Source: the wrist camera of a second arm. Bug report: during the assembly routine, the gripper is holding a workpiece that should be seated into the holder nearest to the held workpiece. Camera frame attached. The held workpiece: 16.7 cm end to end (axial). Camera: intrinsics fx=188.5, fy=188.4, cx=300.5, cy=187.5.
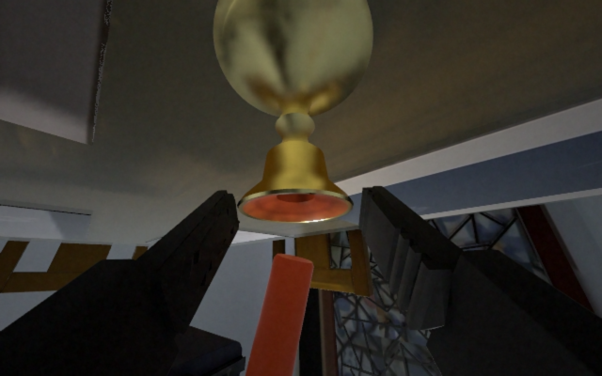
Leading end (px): x=294, y=257
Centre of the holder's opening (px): x=296, y=211
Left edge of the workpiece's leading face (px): x=274, y=253
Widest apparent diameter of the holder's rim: 101 px
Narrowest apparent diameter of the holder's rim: 27 px
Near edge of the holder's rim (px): x=296, y=195
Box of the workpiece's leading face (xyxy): [274, 252, 314, 263]
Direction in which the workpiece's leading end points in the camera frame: [0.22, -0.95, 0.24]
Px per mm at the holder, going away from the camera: 0.8
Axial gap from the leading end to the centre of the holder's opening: 13.5 mm
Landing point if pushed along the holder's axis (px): x=294, y=211
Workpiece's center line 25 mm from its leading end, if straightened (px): x=295, y=370

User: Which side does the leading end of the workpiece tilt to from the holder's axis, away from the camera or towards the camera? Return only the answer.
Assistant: Towards

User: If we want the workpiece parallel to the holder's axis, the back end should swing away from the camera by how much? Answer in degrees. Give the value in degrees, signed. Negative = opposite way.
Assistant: -8

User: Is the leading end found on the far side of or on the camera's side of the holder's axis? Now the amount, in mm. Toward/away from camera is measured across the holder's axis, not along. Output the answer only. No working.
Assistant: 0.0 mm
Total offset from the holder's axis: 0.5 mm
